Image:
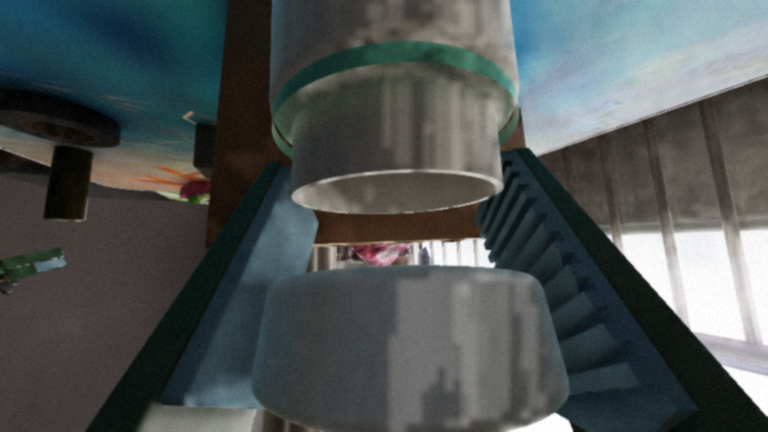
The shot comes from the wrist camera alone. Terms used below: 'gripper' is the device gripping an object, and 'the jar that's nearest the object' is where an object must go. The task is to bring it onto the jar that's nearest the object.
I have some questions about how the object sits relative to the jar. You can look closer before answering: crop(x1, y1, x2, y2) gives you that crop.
crop(190, 22, 600, 432)
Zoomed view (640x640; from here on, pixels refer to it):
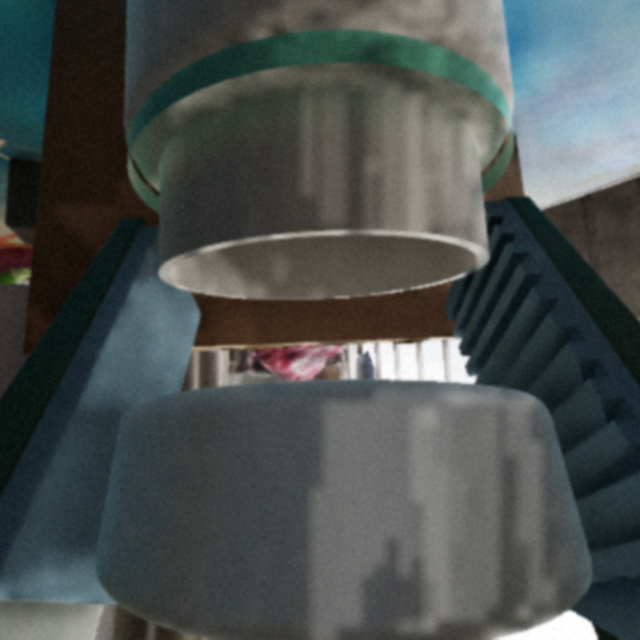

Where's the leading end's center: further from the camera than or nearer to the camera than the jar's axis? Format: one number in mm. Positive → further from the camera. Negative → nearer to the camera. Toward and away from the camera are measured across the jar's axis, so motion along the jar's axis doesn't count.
0

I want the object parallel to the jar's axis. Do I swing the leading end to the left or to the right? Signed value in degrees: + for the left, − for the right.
0.4

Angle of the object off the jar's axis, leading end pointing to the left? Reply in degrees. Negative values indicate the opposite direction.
-0.4

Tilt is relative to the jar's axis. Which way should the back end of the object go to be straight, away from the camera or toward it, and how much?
Away from the camera, 16.3 degrees.

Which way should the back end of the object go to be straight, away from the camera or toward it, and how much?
Away from the camera, 16.3 degrees.
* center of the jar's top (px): (320, 279)
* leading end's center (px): (327, 412)
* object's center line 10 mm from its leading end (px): (330, 494)
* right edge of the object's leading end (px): (516, 408)
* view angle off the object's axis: 84.3 degrees
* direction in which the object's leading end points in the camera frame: [-0.01, -0.92, 0.39]
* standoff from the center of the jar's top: 18 mm
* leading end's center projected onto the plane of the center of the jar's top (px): (321, 279)
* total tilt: 16.3 degrees
